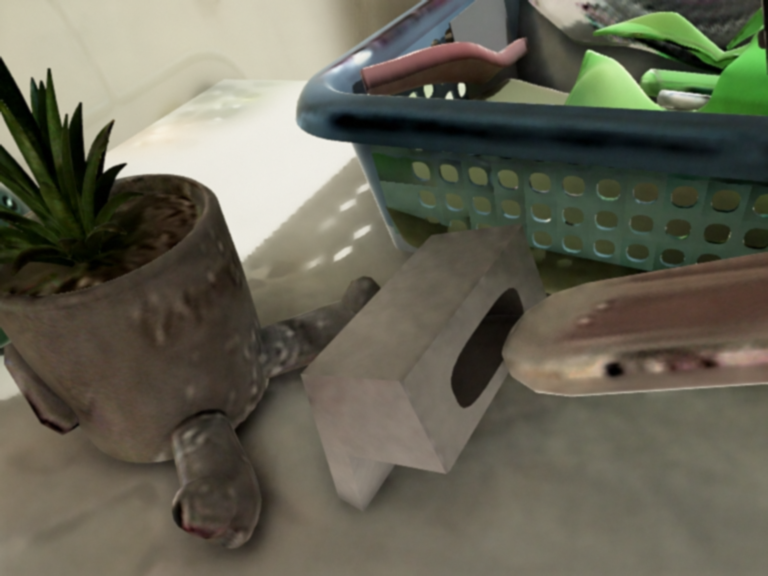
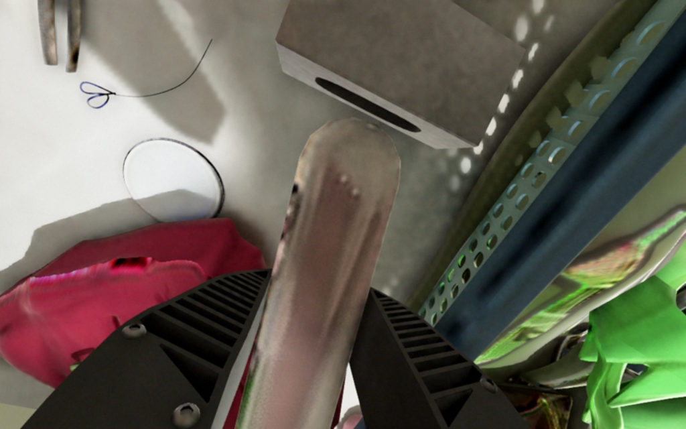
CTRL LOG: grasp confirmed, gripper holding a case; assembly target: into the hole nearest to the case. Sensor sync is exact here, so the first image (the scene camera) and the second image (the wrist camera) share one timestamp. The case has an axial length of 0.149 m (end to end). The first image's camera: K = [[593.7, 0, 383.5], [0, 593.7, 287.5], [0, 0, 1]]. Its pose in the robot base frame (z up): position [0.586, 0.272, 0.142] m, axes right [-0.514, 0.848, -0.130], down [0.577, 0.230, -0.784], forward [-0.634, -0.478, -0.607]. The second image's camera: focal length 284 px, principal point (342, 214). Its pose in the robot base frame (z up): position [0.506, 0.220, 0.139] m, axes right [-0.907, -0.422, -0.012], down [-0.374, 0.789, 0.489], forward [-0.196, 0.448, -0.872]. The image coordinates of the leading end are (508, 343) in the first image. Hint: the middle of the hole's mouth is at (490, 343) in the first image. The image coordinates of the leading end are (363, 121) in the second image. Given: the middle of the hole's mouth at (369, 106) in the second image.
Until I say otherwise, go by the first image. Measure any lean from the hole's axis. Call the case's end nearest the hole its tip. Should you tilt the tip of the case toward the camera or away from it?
away
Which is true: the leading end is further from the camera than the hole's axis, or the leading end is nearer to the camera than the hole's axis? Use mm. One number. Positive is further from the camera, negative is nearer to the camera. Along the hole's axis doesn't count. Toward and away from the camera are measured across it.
0.1
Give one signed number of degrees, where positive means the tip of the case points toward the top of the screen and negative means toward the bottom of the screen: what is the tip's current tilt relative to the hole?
-7
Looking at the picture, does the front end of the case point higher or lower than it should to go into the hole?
lower
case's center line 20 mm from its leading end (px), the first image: (597, 332)
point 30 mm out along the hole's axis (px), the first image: (620, 345)
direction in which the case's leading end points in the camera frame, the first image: [-0.81, 0.17, 0.57]
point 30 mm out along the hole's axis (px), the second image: (331, 193)
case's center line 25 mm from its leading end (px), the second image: (343, 197)
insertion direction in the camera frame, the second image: [0.40, -0.91, -0.13]
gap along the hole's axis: 4.7 mm
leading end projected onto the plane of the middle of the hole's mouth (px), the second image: (369, 107)
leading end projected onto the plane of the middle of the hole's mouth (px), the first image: (490, 343)
